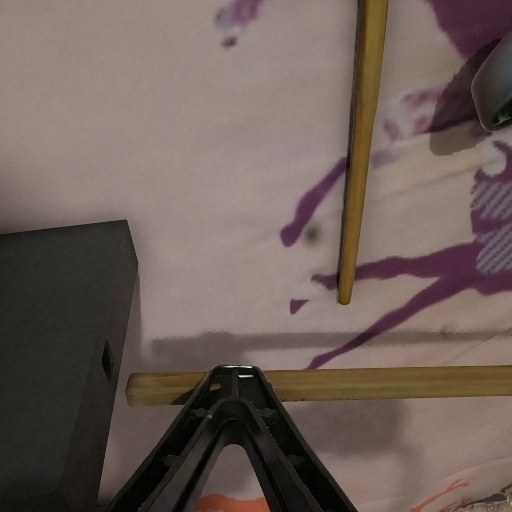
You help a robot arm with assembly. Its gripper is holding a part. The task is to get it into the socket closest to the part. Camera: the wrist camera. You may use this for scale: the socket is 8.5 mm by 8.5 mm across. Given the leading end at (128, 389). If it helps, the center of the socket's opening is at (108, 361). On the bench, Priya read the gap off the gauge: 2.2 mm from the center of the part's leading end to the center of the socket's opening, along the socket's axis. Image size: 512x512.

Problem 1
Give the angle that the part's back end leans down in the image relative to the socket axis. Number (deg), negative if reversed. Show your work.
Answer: Leading end at (128, 389)
50 mm back along its center line: (312, 385)
If it were straight, that would be at (309, 362)
The difference has a component of 23.7 px down in the image
At about 3.75 px/mm, that's 23.7 / 3.75 = 6.3 mm
Its back end leans asin(6.3 / 50) = 7° that way, so its leading end points up in the image
Final answer: 7
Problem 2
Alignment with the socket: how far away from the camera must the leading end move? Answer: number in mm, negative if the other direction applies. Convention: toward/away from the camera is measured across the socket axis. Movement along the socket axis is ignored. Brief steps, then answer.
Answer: Leading end at (128, 389), socket at (108, 361)
Gap along the axis ≈ 2.2 mm
Pushed straight in, it lands at (119, 391)
Its miss has a component of 9.6 px away from the camera
Scale that way ≈ 1.08 px/mm
Offset = 9.6 / 1.08 = 8.9 mm
Final answer: -8.9
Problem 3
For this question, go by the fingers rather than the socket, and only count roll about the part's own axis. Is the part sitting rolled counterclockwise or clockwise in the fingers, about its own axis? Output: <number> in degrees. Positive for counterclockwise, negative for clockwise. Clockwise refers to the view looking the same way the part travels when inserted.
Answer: 1
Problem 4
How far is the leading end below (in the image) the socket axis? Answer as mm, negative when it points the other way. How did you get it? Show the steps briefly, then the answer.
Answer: Leading end at (128, 389), socket at (108, 361)
Gap along the axis ≈ 2.2 mm
Pushed straight in, it lands at (119, 391)
Its miss has a component of 31.0 px down in the image
Scale that way ≈ 3.95 px/mm
Offset = 31.0 / 3.95 = 7.8 mm
Final answer: 7.8
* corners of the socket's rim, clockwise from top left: (106, 337), (114, 360), (110, 386), (101, 362)
